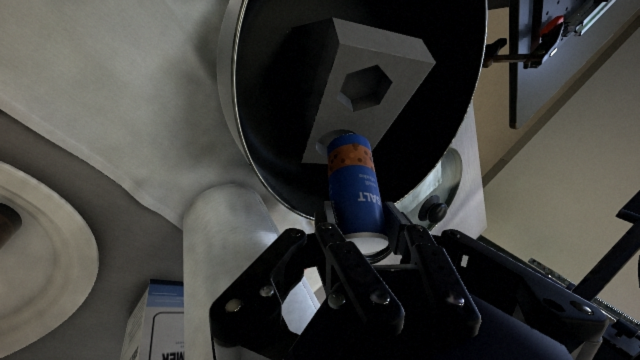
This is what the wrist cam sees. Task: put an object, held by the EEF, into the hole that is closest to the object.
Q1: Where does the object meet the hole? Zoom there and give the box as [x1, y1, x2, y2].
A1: [250, 50, 500, 300]
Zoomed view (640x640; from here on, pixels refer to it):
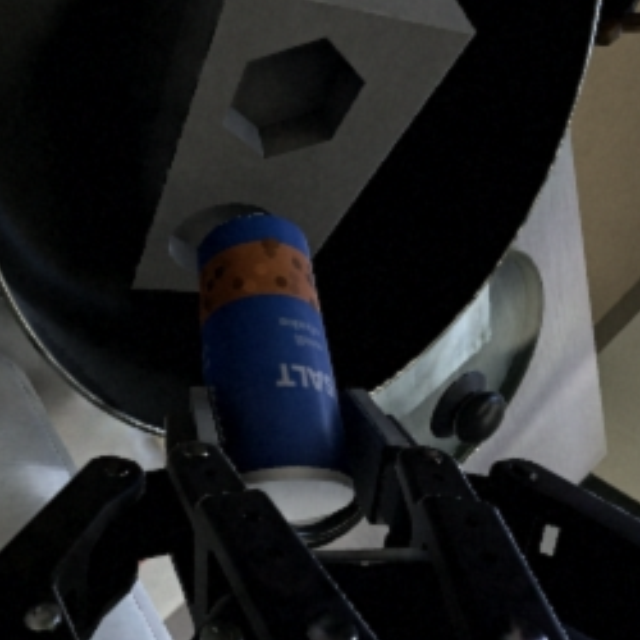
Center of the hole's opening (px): (223, 241)
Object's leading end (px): (251, 252)
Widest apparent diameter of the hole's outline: 111 px
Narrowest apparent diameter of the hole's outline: 69 px
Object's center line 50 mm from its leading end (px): (266, 375)
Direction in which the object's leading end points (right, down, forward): [-0.02, -0.83, 0.55]
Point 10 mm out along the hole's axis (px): (227, 261)
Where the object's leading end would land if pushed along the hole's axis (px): (241, 206)
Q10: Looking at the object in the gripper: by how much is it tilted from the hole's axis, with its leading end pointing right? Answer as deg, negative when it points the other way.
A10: 4.4
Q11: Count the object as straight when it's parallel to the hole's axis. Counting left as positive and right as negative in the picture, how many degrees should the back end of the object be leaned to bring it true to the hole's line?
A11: -4.4°
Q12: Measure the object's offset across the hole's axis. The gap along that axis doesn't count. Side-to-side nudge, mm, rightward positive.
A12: -9.2 mm
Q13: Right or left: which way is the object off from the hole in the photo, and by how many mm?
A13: Right, 9.2 mm
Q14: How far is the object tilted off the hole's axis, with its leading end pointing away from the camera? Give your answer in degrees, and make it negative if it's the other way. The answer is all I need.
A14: 4.8
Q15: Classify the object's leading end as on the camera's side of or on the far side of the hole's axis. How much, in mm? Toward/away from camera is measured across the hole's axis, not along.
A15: Camera's side, 18.4 mm
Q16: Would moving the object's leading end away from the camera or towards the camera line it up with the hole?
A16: Away
